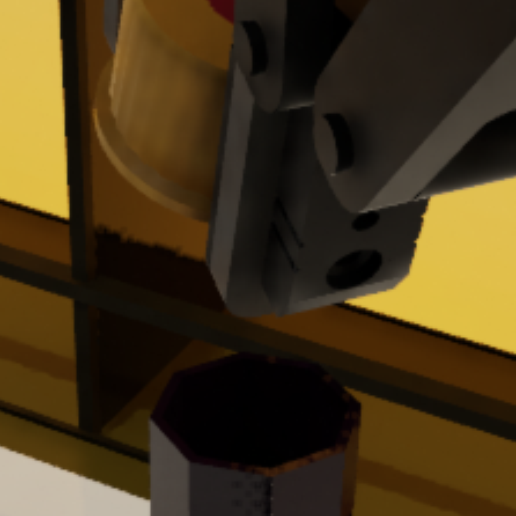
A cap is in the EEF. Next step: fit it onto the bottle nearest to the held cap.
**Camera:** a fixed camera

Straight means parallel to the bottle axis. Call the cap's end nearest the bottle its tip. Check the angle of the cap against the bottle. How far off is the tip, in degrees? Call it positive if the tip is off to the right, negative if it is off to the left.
-9°
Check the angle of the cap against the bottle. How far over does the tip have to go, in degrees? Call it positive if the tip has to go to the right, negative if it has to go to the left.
+9°
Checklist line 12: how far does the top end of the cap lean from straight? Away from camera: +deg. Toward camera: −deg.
-17°
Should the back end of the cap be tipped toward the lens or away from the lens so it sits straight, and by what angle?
Away from the lens, 17°
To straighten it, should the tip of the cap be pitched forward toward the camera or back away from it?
The tip should be pitched forward toward the camera.
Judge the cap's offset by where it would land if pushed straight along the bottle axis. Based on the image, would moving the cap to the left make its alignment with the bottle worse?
Yes
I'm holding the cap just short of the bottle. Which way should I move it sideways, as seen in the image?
Right.
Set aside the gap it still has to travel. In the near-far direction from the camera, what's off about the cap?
It's too far from the camera.
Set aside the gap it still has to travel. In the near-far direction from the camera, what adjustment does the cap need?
Move it nearer the camera.
